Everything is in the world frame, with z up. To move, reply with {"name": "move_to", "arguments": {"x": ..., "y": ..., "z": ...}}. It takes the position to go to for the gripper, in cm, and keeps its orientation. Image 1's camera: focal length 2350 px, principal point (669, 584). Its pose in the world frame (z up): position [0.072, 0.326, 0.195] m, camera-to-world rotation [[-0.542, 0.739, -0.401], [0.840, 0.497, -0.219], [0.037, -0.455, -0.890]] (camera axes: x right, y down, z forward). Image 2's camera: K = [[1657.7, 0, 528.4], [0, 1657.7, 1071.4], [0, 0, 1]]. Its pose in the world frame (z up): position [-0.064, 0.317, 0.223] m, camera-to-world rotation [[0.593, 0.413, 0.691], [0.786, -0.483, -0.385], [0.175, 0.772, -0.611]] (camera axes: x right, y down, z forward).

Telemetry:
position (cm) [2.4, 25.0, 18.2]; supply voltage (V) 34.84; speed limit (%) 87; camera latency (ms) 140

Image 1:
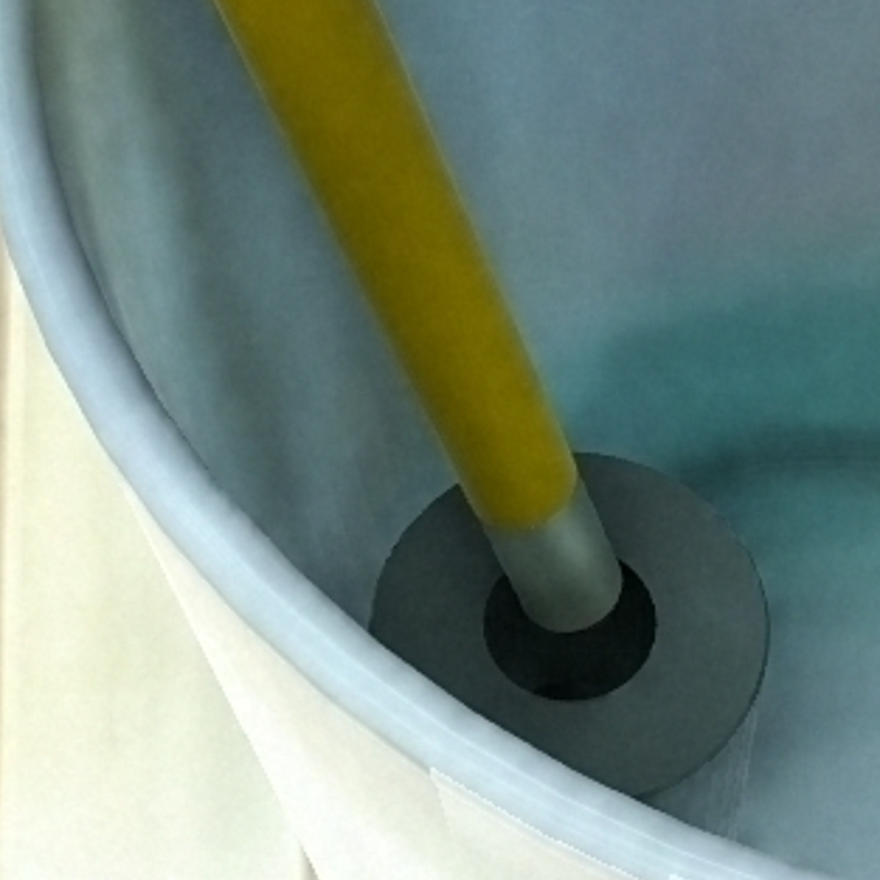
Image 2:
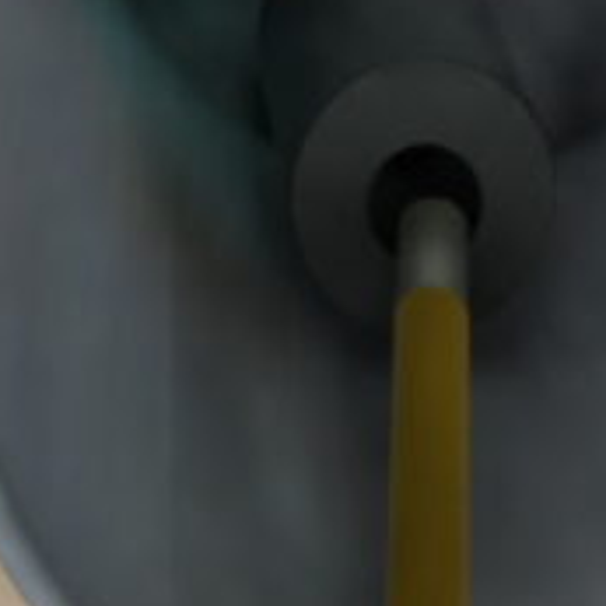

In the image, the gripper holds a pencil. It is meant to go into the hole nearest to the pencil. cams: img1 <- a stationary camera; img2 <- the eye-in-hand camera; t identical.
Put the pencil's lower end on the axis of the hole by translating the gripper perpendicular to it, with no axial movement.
{"name": "move_to", "arguments": {"x": 2.4, "y": 24.9, "z": 18.2}}
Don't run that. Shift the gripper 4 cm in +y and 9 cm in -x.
{"name": "move_to", "arguments": {"x": -6.6, "y": 29.0, "z": 18.2}}
